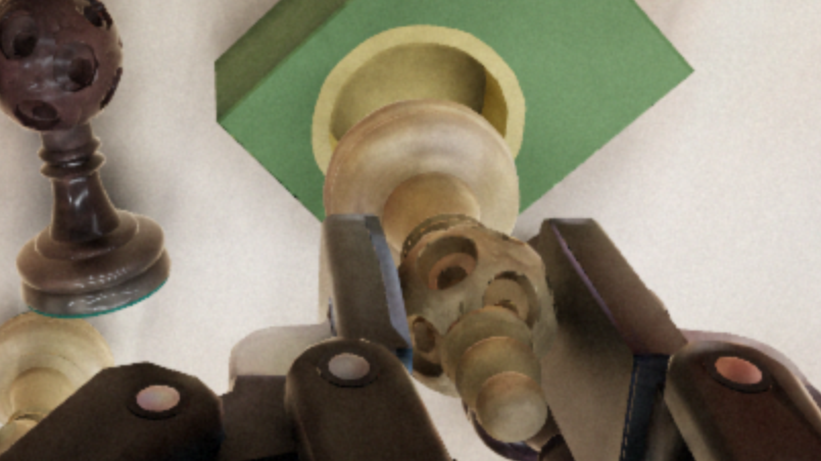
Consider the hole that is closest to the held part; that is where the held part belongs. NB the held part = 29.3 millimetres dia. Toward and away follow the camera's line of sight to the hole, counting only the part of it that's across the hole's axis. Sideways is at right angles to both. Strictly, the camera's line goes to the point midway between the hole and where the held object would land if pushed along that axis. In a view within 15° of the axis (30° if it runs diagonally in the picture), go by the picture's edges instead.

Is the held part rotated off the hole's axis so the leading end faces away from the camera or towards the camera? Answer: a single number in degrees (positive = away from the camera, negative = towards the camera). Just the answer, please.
0

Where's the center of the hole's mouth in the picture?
(418, 127)

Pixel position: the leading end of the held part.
(417, 185)

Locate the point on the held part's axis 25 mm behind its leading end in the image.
(446, 256)

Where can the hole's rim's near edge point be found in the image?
(384, 49)

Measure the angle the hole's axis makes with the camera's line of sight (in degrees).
22

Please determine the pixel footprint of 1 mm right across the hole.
6.0

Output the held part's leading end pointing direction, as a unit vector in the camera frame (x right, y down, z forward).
[0.00, -0.40, 0.91]

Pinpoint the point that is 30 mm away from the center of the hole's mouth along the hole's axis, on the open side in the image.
(449, 196)

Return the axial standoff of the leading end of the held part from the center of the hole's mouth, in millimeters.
23.1

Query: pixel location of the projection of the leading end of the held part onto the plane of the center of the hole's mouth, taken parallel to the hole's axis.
(396, 133)

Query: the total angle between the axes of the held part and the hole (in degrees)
0
